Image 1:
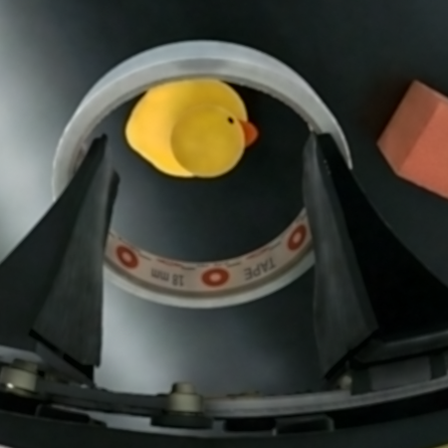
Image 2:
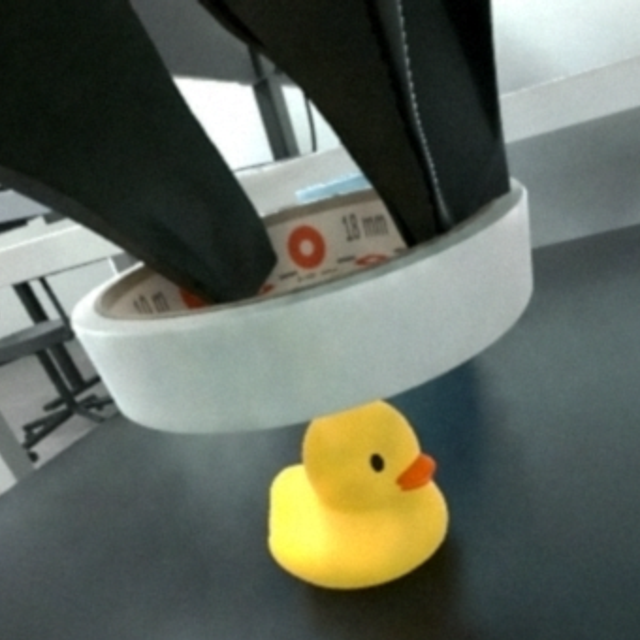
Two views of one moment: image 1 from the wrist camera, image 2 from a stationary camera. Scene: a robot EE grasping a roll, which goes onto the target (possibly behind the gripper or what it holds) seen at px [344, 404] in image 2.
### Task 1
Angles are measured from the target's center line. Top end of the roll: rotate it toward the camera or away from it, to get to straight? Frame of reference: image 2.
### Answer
Away
